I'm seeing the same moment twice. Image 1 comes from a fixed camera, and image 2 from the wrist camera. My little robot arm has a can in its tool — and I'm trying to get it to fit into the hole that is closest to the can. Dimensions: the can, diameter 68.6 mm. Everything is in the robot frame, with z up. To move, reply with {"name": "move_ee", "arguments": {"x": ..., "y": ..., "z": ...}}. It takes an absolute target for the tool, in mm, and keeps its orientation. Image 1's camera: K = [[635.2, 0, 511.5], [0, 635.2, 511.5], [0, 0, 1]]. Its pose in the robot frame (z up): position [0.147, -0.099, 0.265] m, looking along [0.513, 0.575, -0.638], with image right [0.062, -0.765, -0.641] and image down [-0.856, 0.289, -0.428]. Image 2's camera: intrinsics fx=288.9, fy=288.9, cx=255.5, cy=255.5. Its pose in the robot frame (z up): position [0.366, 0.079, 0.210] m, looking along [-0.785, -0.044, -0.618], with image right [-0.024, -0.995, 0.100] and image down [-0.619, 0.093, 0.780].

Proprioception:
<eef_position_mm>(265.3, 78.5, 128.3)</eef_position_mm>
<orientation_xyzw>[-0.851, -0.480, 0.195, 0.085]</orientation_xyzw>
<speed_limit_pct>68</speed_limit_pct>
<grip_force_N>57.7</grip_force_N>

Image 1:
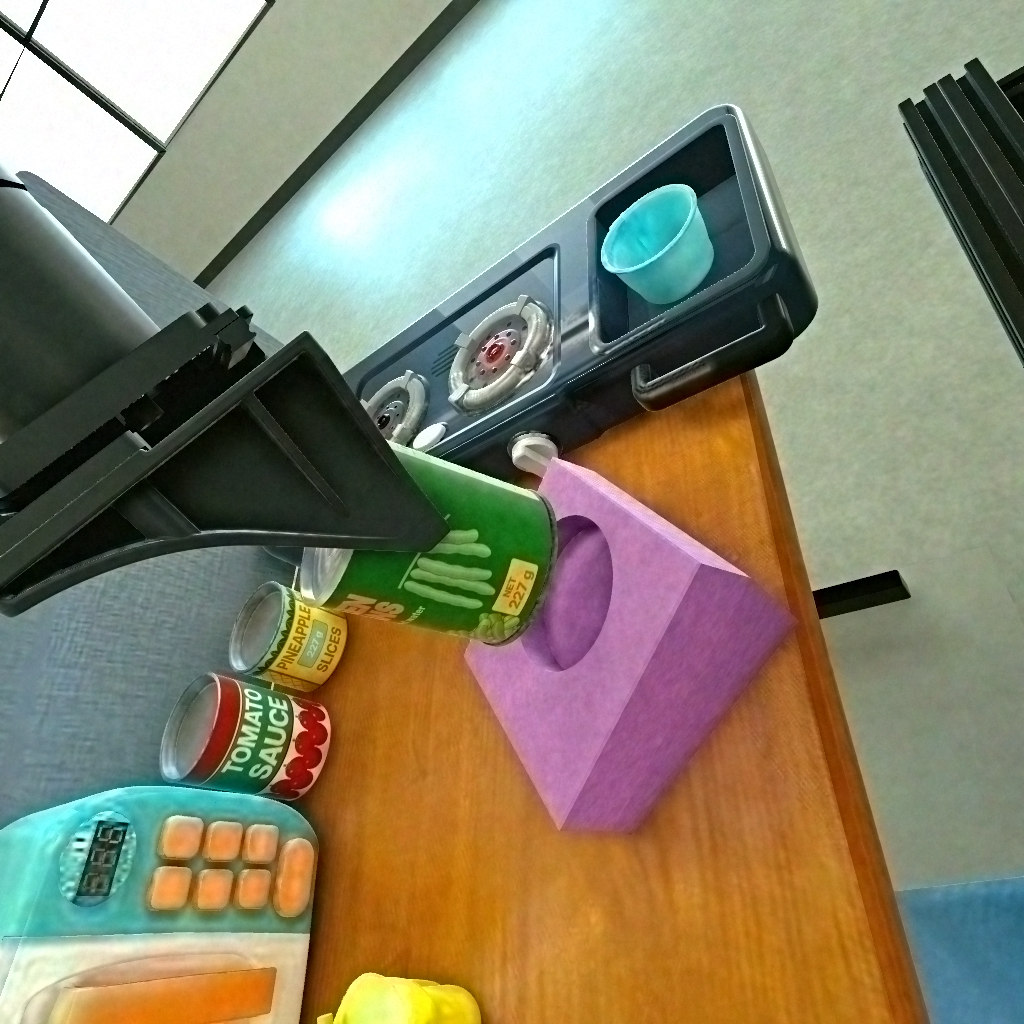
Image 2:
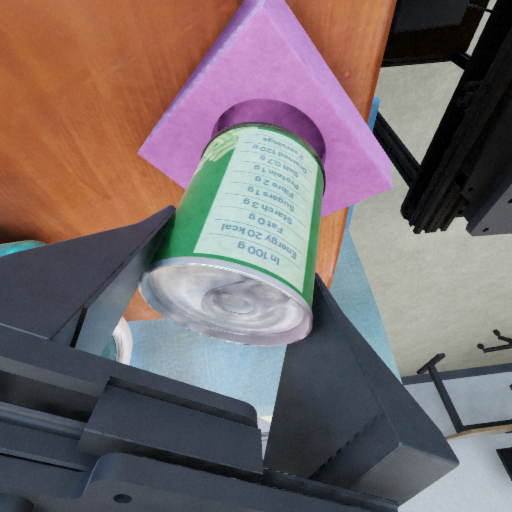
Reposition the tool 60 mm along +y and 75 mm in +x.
{"name": "move_ee", "arguments": {"x": 340.3, "y": 138.5, "z": 128.3}}

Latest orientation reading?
[-0.851, -0.480, 0.195, 0.085]
